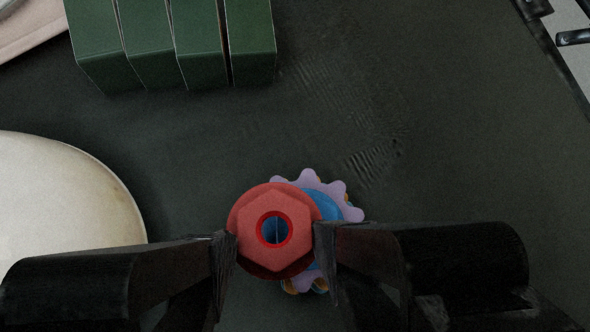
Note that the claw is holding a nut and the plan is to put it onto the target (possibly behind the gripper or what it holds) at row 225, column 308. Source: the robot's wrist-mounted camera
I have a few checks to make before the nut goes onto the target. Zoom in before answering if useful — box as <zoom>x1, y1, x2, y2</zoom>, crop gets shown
<zoom>150, 92, 390, 332</zoom>
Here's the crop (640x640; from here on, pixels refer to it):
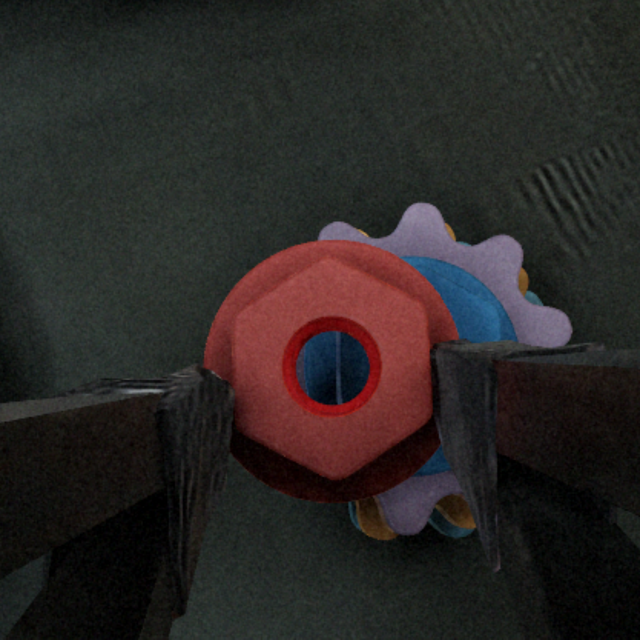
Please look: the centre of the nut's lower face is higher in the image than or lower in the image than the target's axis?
lower
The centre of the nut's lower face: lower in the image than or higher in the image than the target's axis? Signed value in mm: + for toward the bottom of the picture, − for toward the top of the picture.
3.5
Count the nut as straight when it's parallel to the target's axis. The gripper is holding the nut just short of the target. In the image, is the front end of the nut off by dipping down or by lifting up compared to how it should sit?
up
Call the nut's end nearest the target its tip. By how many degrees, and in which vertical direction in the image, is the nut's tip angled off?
4° up
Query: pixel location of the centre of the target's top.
(422, 354)
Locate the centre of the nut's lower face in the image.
(333, 369)
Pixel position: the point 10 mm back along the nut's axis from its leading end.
(332, 367)
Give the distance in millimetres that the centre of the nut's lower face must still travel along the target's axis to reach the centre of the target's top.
Unclear when looking along the axis: probably 0 to 17 mm. A look from the side would help.
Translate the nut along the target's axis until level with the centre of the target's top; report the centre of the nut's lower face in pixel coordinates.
(329, 377)
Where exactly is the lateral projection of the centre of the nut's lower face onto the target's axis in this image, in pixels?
(434, 344)
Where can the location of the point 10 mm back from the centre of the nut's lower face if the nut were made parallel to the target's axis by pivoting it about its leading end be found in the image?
(337, 361)
